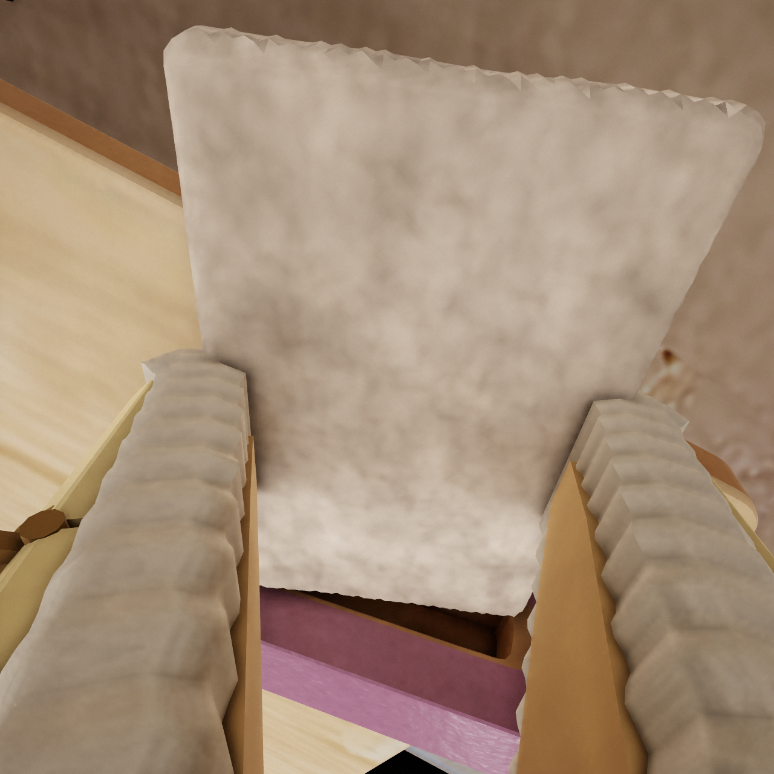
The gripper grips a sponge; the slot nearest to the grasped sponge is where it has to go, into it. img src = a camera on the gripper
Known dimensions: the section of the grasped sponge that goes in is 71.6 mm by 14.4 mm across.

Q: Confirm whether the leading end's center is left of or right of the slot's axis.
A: right
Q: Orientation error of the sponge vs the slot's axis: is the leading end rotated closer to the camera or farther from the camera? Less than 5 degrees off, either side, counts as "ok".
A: ok
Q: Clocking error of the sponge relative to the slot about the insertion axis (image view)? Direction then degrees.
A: CCW 12 deg
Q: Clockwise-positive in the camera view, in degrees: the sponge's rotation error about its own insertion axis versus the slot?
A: -12°
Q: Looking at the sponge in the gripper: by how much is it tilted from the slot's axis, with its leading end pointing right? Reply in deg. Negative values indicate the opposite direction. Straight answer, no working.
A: +1
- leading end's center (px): (380, 579)
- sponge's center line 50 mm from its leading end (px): (406, 425)
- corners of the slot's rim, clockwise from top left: (256, 517), (513, 598), (513, 664), (223, 566)
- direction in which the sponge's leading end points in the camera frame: [-0.11, 0.84, 0.54]
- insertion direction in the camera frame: [-0.12, 0.83, 0.54]
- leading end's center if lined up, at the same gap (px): (370, 578)
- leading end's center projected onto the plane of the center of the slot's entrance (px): (379, 583)
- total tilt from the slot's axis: 1 degree
